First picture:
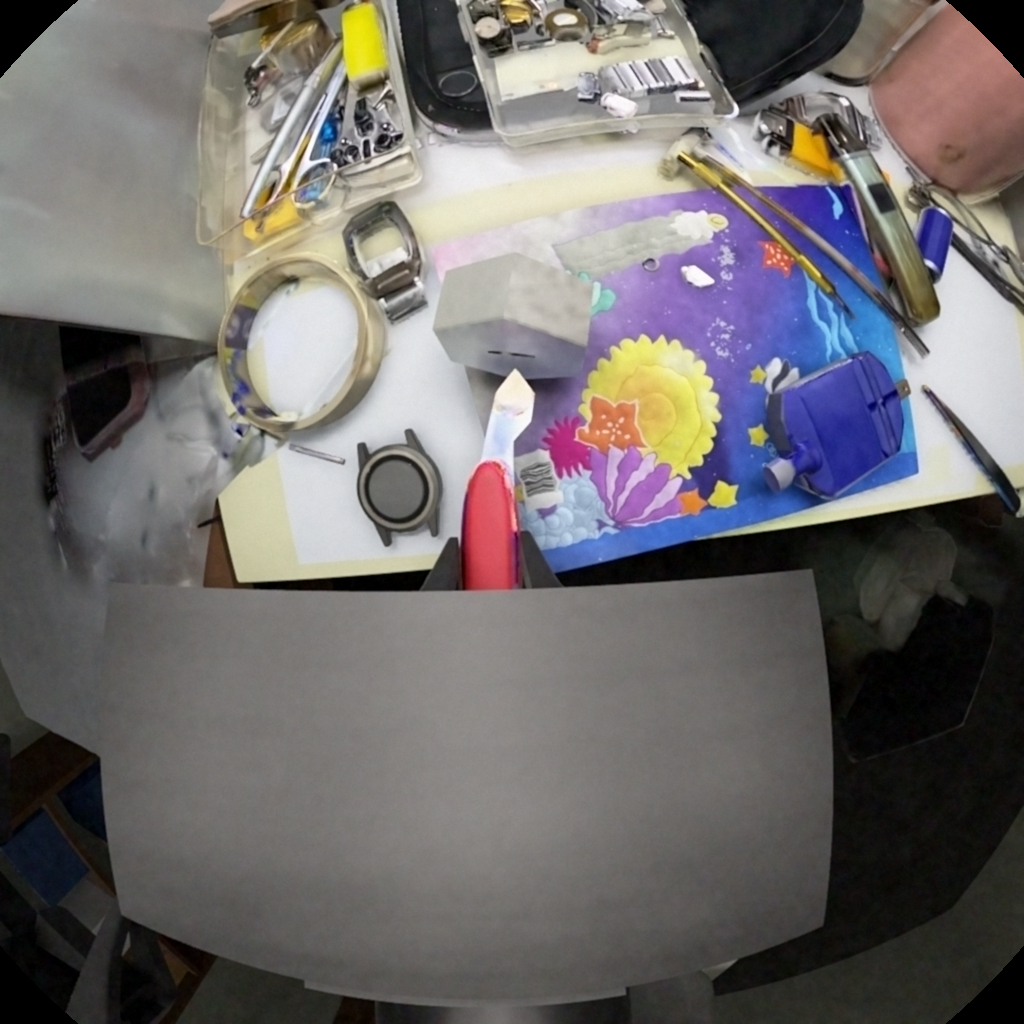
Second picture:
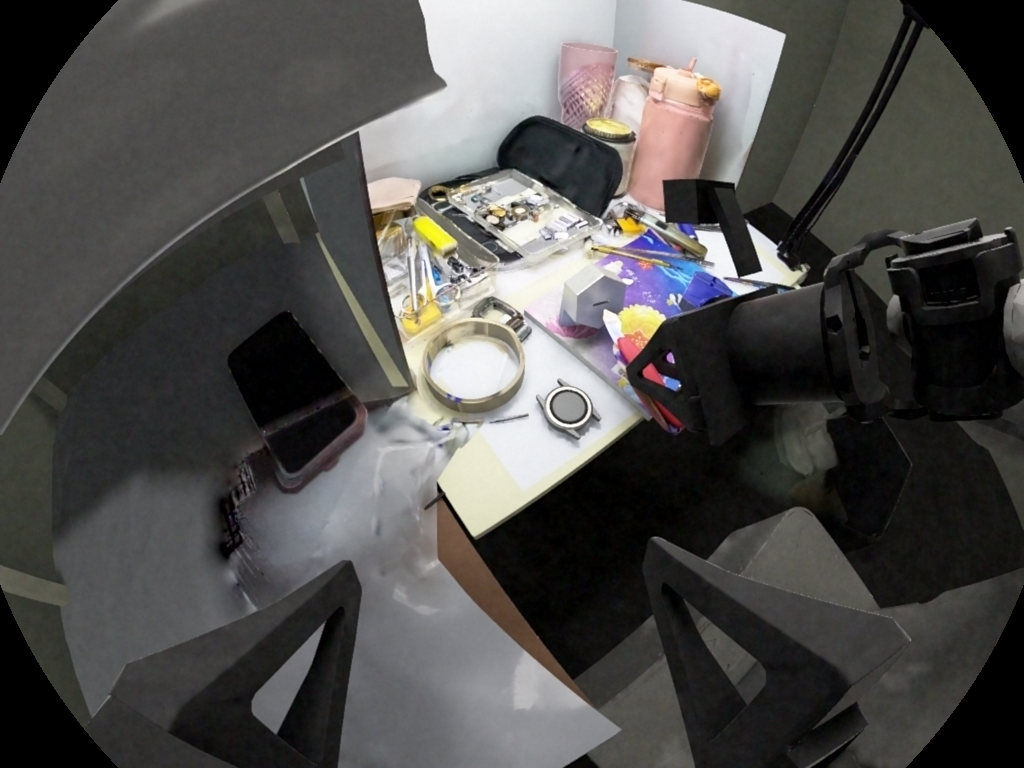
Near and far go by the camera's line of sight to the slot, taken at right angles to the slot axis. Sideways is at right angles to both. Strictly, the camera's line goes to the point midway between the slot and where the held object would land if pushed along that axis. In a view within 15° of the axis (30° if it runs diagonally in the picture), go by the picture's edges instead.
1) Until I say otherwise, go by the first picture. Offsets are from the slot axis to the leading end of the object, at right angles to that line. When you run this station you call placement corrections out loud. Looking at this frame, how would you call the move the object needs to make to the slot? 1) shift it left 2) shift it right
1
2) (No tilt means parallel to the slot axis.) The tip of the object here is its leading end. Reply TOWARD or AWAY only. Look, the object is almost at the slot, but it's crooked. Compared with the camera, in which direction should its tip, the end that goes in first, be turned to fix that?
AWAY
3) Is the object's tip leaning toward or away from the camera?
It's leaning toward the camera.
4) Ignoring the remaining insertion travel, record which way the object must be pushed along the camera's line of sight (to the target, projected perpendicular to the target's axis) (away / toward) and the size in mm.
Toward, 5 mm
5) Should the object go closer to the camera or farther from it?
Closer
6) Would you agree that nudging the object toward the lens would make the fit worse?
No
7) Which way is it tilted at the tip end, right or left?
left
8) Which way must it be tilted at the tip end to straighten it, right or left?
right
